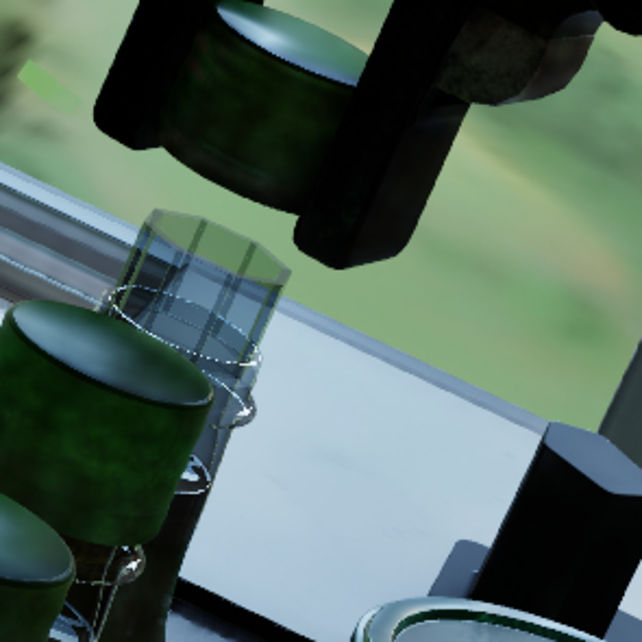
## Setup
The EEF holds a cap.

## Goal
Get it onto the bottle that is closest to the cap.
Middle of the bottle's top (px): [218, 246]
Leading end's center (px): [247, 170]
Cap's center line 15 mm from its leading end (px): [295, 63]
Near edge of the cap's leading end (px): [236, 195]
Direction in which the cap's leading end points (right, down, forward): [-0.39, 0.88, 0.27]
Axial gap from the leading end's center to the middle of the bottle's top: 11.1 mm
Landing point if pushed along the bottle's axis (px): [212, 248]
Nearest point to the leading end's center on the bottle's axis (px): [252, 168]

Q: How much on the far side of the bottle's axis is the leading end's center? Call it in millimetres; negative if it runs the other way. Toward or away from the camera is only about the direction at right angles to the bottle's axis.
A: -2.0
